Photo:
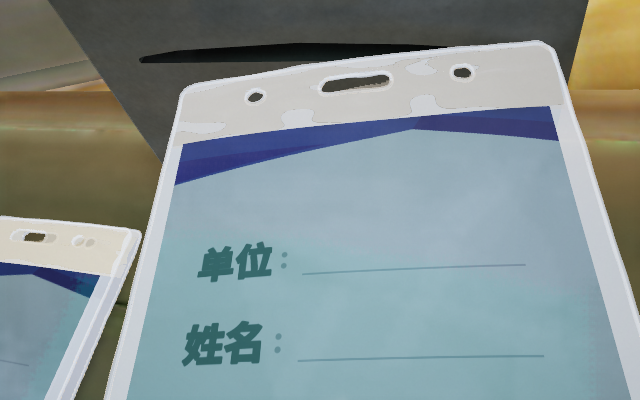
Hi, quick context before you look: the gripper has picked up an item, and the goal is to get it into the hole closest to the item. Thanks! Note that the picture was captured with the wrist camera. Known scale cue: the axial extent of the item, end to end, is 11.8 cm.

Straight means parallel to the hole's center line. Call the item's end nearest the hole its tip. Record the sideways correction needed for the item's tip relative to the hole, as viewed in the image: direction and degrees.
Right, 9°
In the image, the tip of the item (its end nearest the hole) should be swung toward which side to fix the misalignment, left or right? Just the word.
right
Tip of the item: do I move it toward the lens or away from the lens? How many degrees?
Toward the lens, 3°
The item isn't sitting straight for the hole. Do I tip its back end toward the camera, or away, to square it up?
Away
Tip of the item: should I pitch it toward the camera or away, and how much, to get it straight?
Toward, 3°
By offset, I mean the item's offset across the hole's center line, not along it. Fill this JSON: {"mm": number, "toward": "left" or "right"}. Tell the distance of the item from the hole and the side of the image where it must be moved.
{"mm": 14, "toward": "left"}
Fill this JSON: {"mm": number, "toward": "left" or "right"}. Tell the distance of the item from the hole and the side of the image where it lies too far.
{"mm": 14, "toward": "right"}
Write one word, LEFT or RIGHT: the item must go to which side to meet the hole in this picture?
LEFT
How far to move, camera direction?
8 mm away from the camera.
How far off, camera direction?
8 mm too close to the camera.
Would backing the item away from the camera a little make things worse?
No
